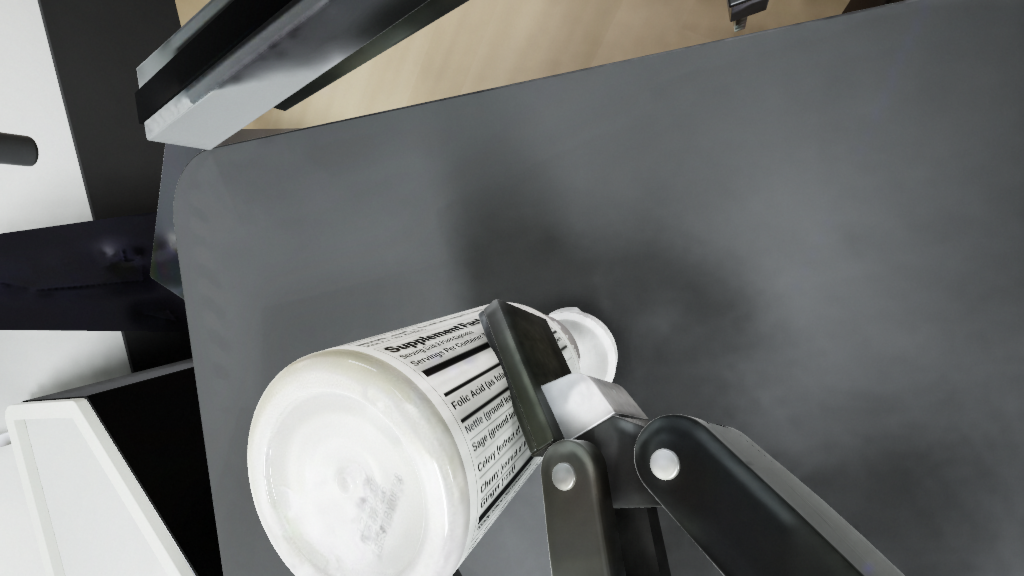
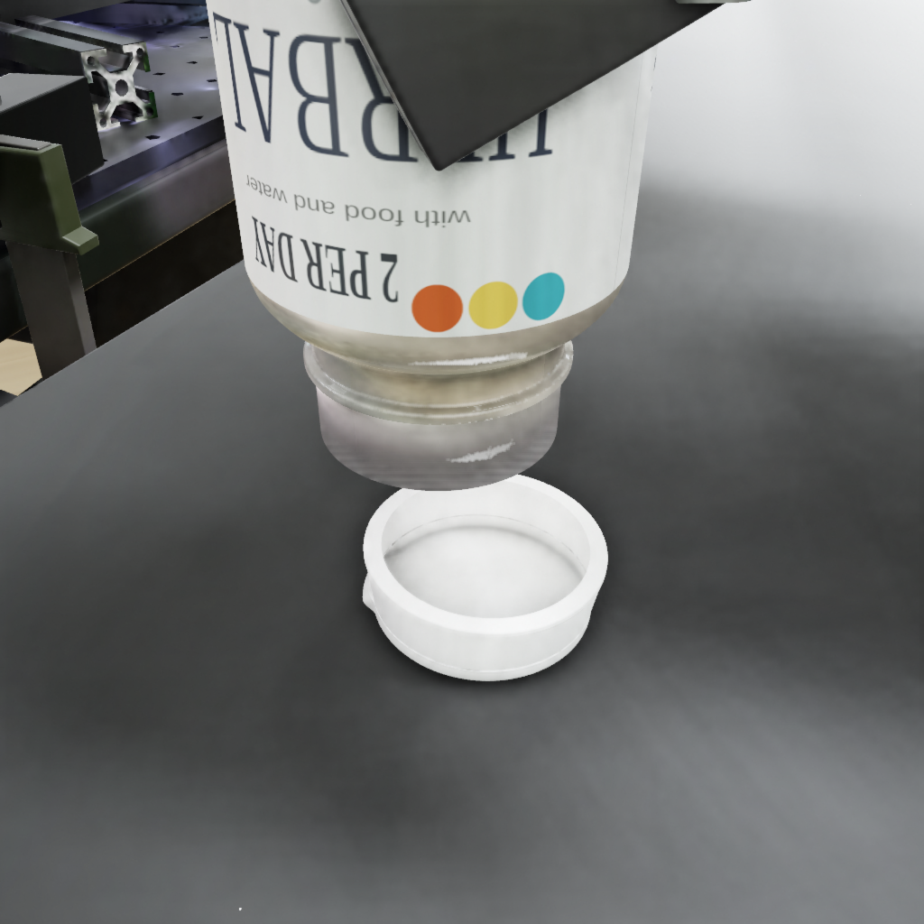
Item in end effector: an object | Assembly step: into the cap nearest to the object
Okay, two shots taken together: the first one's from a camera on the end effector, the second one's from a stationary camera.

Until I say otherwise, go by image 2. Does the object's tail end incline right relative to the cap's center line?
no
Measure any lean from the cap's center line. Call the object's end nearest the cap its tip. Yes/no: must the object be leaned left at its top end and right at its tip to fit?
no
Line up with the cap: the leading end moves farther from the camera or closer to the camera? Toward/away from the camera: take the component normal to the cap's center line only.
farther
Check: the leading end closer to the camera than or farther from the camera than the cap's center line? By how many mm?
2.1 mm closer
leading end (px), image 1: (535, 358)
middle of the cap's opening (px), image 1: (567, 359)
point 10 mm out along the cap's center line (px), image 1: (560, 365)
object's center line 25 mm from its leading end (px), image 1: (510, 375)
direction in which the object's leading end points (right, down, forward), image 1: [0.39, -0.09, 0.92]
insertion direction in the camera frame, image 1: [0.37, -0.12, 0.92]
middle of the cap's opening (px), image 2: (485, 541)
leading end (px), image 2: (439, 418)
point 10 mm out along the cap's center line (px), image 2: (489, 495)
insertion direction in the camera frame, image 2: [-0.04, 0.81, 0.59]
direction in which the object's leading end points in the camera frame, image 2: [-0.01, 0.81, 0.59]
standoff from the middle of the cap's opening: 25.7 mm
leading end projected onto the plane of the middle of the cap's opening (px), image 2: (435, 547)
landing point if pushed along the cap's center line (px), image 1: (555, 343)
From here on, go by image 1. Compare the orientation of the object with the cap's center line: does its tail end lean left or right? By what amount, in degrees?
1° left
